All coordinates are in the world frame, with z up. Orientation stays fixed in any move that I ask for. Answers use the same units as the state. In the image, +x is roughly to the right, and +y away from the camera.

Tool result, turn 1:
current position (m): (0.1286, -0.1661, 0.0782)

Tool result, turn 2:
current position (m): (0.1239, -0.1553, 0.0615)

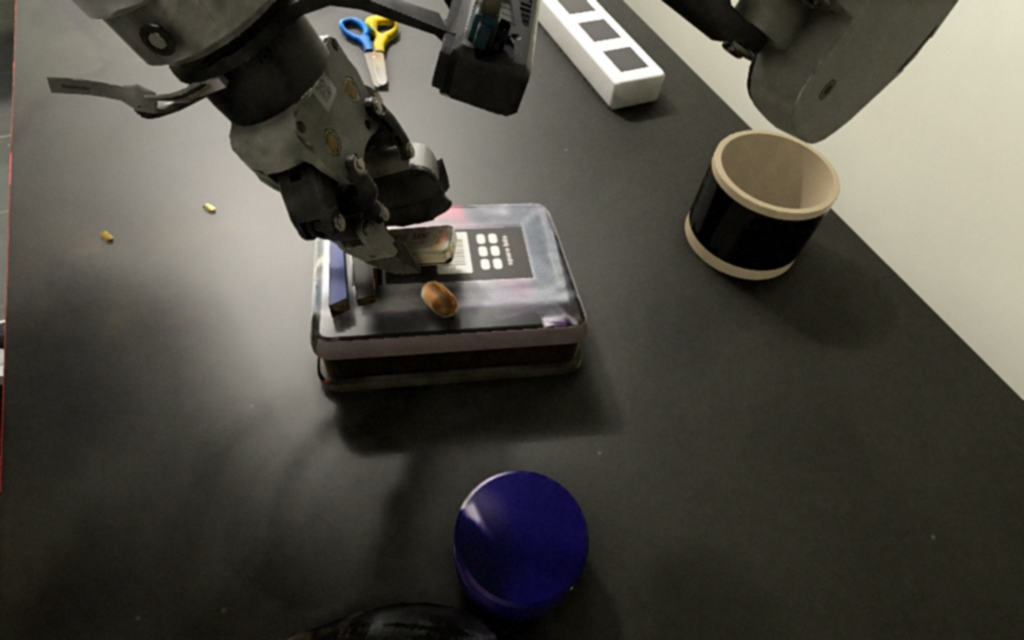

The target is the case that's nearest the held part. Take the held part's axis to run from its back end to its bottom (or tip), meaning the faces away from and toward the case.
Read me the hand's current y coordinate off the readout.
-0.1553 m

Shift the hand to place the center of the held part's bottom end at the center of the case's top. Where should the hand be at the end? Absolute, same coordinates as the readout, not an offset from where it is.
(0.1441, -0.1572, 0.0521)

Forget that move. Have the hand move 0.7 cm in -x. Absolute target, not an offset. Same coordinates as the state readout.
(0.1169, -0.1553, 0.0615)
